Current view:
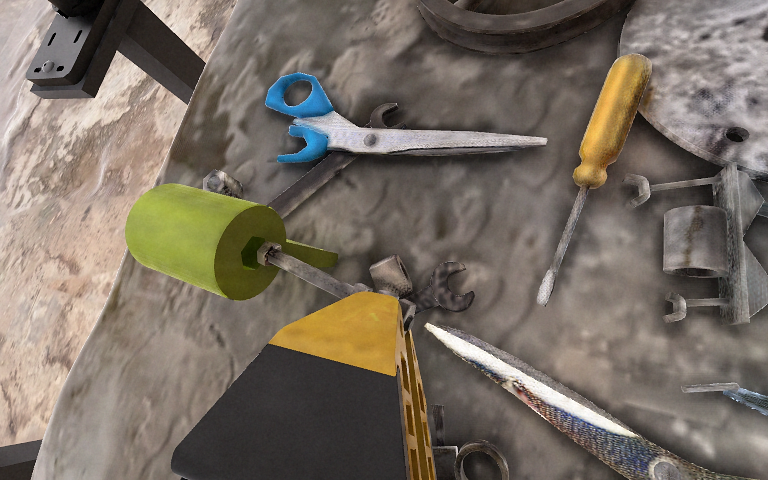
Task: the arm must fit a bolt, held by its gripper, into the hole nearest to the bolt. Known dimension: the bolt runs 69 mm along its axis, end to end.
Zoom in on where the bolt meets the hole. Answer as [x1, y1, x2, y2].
[220, 180, 380, 340]
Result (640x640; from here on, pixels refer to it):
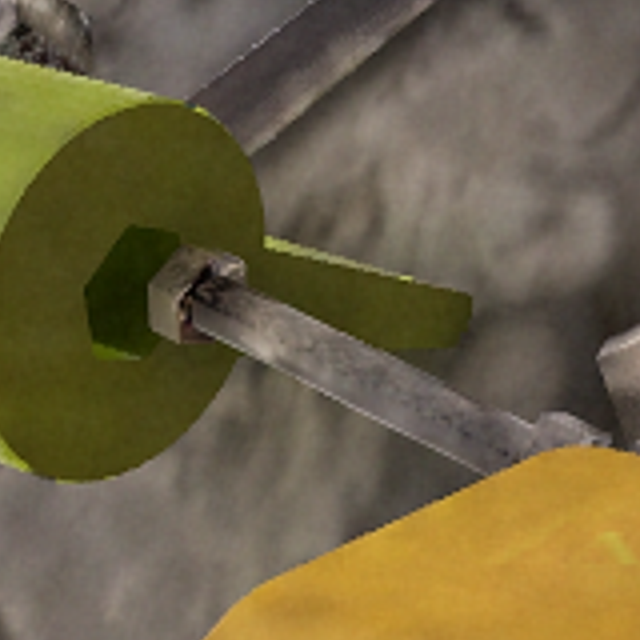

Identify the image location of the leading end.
[184, 288]

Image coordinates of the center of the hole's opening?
[137, 293]

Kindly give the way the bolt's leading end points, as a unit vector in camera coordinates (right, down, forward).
[-0.86, -0.35, 0.38]

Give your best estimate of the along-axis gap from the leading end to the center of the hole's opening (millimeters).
2.7

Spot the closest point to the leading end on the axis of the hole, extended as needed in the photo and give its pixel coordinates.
[157, 300]

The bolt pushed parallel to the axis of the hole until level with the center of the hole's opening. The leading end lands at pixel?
[165, 282]

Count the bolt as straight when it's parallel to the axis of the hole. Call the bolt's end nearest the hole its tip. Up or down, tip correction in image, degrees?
Down 8°

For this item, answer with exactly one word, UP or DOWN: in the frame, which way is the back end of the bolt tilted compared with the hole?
DOWN

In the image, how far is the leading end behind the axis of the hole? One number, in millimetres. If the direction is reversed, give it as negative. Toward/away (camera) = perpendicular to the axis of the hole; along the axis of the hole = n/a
3.3
